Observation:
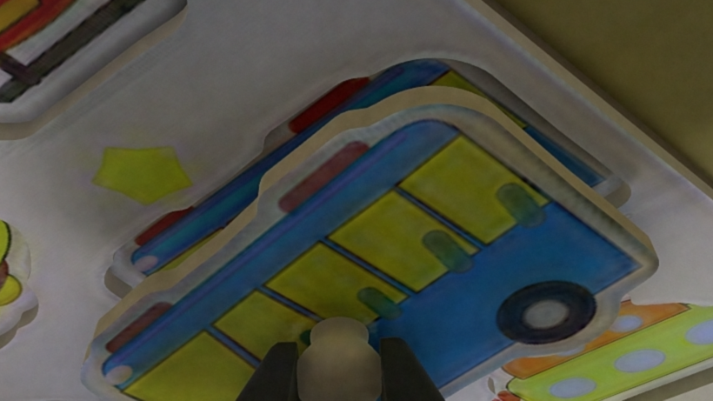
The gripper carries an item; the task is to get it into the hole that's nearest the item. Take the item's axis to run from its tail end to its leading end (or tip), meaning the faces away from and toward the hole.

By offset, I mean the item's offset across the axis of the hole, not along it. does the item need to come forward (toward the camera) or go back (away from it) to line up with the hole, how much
back, 2.6 mm
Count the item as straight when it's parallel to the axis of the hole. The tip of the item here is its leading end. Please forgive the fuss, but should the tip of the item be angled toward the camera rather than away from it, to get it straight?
Yes
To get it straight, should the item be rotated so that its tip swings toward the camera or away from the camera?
Toward the camera
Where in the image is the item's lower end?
(343, 320)
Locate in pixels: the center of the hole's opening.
(342, 254)
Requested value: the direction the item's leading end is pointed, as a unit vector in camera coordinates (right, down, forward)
[-0.05, -0.59, 0.81]
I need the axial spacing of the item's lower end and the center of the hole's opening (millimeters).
12.7 mm
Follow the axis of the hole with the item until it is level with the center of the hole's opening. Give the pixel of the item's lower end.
(341, 244)
